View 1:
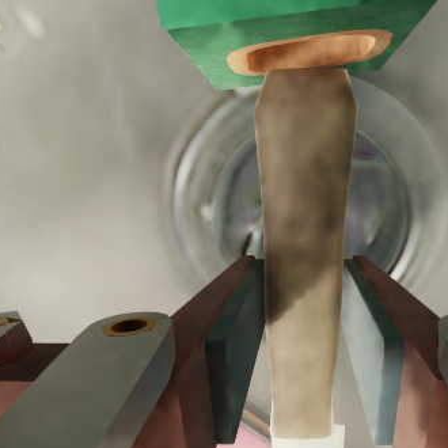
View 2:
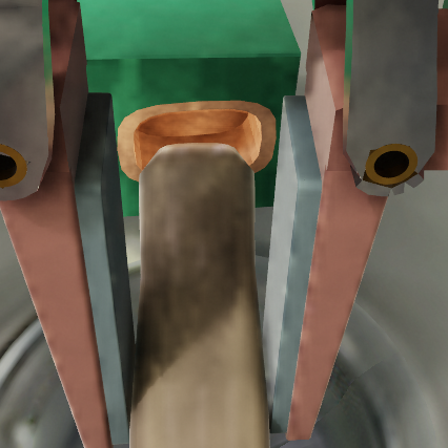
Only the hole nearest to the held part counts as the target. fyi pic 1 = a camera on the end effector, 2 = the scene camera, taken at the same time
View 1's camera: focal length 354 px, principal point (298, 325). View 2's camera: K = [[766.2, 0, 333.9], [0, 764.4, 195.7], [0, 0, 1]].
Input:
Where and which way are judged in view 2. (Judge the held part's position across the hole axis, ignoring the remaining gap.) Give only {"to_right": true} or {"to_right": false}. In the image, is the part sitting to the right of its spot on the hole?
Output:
{"to_right": false}
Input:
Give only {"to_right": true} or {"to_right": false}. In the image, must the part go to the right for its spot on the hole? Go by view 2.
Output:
{"to_right": true}
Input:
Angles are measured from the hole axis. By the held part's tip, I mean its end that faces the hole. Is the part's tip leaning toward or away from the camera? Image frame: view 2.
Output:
It's leaning toward the camera.
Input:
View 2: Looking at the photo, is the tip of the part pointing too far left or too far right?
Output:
It's pointing too far right.
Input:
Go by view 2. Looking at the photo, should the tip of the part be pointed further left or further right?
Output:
It should be pointed further left.
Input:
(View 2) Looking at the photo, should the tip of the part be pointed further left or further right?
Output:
It should be pointed further left.
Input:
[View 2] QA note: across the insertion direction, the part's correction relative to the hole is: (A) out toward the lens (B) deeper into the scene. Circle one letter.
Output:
A
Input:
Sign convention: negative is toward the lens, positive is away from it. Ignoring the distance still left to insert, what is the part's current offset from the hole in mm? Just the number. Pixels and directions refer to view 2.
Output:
2.8
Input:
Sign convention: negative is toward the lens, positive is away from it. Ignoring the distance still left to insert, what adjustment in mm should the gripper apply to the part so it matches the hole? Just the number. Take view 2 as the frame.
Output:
-2.8
